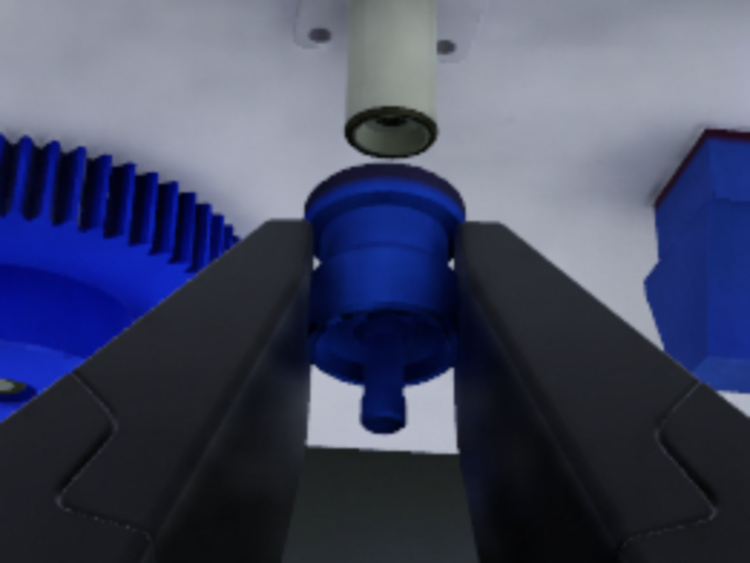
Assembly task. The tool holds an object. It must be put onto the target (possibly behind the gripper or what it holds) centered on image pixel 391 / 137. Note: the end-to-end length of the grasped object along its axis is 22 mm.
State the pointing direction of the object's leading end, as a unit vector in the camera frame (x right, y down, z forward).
[0.02, -0.79, 0.61]

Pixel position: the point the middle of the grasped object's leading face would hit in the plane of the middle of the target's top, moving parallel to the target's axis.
[385, 158]

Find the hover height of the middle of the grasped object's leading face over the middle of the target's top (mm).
5.4 mm

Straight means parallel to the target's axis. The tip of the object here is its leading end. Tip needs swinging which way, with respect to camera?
Toward the camera.

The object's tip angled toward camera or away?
away

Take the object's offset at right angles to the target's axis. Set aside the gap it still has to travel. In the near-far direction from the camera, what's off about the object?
It's too far from the camera.

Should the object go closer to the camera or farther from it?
Closer

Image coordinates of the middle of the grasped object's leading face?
[384, 209]

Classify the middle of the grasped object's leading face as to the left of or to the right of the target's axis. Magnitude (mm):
left, 0.6 mm
